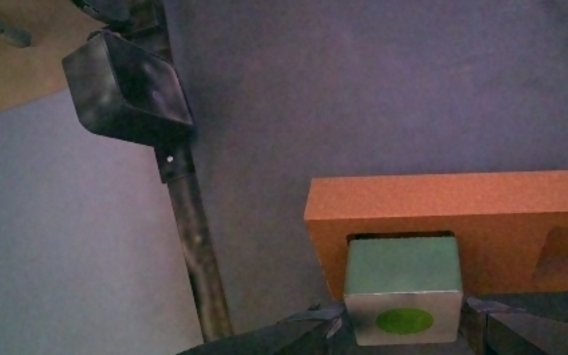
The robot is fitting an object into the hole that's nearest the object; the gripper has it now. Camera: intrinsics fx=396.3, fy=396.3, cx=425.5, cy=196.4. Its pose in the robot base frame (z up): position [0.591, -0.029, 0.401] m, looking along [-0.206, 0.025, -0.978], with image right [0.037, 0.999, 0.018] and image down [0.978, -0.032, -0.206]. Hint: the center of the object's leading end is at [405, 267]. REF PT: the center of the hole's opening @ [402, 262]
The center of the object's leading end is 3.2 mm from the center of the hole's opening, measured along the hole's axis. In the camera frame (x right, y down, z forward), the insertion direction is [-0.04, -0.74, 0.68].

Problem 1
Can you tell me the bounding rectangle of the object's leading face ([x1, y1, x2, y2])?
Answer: [348, 235, 457, 294]
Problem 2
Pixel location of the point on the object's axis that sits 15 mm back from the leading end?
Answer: [405, 304]
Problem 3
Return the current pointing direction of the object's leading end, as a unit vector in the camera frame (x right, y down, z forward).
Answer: [-0.04, -0.73, 0.68]
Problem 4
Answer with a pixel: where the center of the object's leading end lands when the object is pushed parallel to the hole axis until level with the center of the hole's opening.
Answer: [405, 260]
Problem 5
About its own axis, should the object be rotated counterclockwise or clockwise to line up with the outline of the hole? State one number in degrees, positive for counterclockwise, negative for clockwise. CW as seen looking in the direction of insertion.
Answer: 0
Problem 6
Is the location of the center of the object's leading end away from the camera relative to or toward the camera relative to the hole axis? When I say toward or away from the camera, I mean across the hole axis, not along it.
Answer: Toward
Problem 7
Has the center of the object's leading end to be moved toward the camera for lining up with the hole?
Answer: No
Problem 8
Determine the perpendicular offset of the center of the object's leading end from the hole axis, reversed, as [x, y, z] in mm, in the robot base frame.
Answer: [0.8, -0.9, -1.3]
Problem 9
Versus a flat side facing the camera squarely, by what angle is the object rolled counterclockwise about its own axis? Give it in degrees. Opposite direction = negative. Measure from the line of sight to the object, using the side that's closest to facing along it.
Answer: 2
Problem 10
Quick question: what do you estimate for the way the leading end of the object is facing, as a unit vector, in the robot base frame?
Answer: [-0.85, 0.00, -0.52]
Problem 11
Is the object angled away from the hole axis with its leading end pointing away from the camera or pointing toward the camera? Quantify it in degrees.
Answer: 1° away
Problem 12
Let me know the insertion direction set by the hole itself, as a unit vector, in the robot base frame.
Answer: [-0.86, 0.00, -0.51]
